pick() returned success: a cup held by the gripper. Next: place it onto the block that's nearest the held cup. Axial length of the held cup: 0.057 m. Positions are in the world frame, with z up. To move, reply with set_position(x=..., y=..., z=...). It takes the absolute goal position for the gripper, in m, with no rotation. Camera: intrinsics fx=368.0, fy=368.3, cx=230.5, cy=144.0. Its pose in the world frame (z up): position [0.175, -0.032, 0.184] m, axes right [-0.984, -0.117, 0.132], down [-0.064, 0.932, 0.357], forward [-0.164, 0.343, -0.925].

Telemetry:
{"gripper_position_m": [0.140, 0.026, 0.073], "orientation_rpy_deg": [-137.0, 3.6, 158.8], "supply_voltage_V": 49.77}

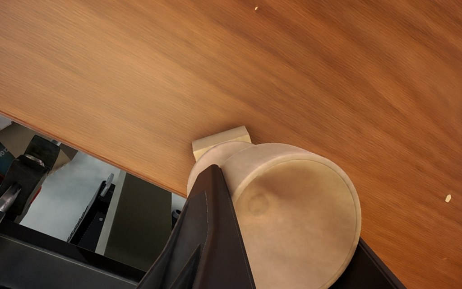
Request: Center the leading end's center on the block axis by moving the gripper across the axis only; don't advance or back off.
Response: set_position(x=0.138, y=0.028, z=0.073)
